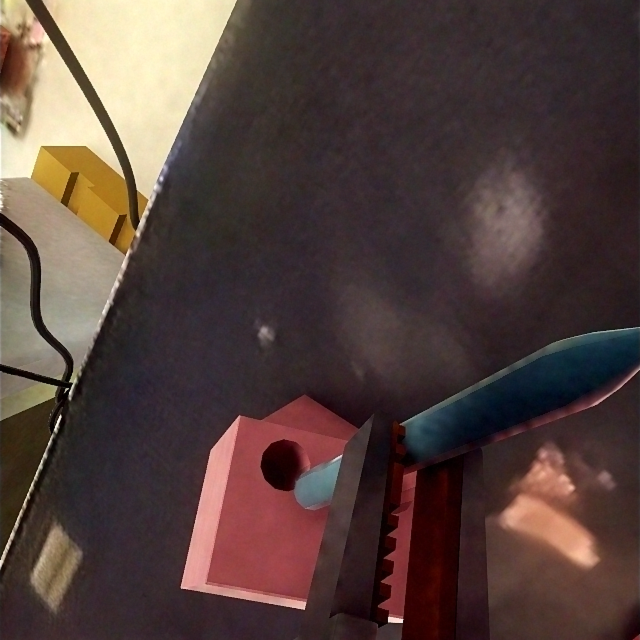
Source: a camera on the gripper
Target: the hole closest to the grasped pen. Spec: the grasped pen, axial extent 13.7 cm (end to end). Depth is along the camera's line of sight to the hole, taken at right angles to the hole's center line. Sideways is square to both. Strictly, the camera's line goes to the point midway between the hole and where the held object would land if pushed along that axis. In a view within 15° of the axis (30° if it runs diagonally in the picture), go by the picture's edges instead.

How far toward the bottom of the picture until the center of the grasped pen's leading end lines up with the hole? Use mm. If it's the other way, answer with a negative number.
-10.3
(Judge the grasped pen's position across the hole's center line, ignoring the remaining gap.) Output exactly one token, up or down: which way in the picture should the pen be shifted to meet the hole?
up
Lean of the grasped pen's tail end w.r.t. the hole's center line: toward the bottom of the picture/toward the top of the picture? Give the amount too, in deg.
1 deg down
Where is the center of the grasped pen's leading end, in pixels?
(310, 491)
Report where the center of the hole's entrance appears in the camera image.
(285, 465)
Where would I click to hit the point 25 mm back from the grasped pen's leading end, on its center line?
(339, 478)
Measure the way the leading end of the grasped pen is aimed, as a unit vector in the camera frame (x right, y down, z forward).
[-0.31, 0.35, 0.88]
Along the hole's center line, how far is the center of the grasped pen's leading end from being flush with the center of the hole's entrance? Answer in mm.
6.8 mm
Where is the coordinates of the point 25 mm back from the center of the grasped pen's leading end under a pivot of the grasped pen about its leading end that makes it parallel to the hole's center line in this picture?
(338, 477)
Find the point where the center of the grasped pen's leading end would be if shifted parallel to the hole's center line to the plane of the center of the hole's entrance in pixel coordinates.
(304, 494)
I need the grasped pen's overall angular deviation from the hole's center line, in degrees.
1
